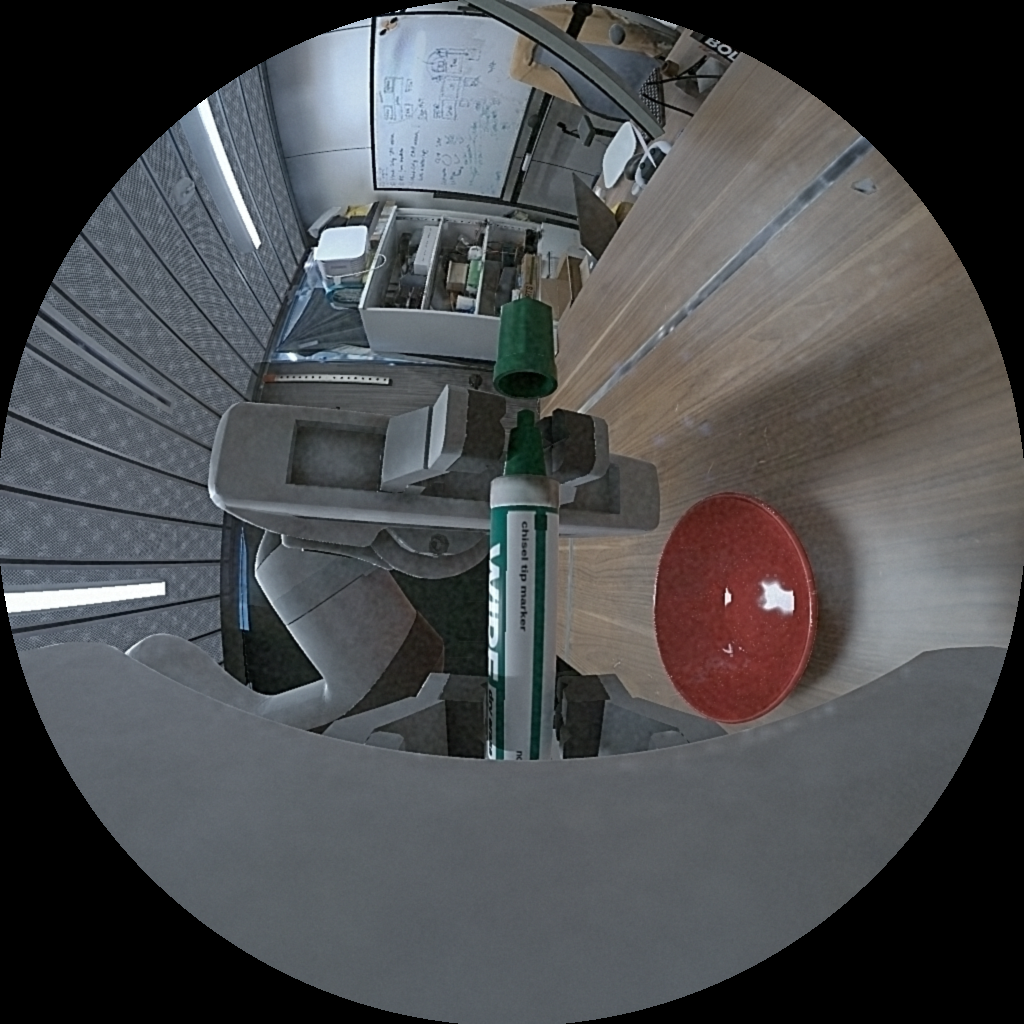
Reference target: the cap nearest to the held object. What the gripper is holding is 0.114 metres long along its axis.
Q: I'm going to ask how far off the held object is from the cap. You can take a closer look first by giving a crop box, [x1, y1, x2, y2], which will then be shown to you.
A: [400, 360, 600, 560]
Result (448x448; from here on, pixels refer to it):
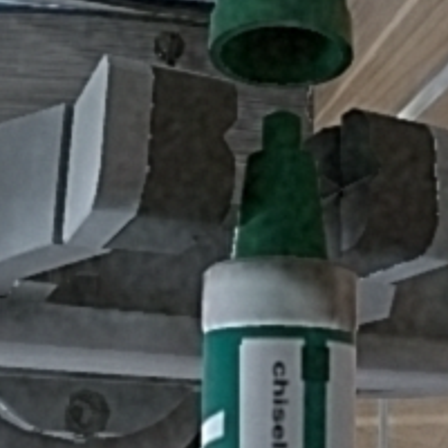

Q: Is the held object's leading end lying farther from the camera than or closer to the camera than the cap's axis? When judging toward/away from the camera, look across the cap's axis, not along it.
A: closer

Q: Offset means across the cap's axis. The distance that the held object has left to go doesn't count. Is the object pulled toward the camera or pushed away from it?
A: pulled

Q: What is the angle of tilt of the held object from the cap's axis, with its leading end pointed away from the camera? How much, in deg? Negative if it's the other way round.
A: -1

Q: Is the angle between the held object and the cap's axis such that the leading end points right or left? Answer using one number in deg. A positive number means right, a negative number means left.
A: -1

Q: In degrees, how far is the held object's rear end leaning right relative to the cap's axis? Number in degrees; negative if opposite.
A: 1
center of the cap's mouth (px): [281, 56]
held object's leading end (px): [281, 104]
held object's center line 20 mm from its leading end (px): [280, 272]
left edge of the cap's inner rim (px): [219, 56]
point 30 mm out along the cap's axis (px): [276, 296]
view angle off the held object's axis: 66°
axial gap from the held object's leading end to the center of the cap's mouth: 7.6 mm
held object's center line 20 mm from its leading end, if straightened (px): [278, 271]
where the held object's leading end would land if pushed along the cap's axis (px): [282, 47]
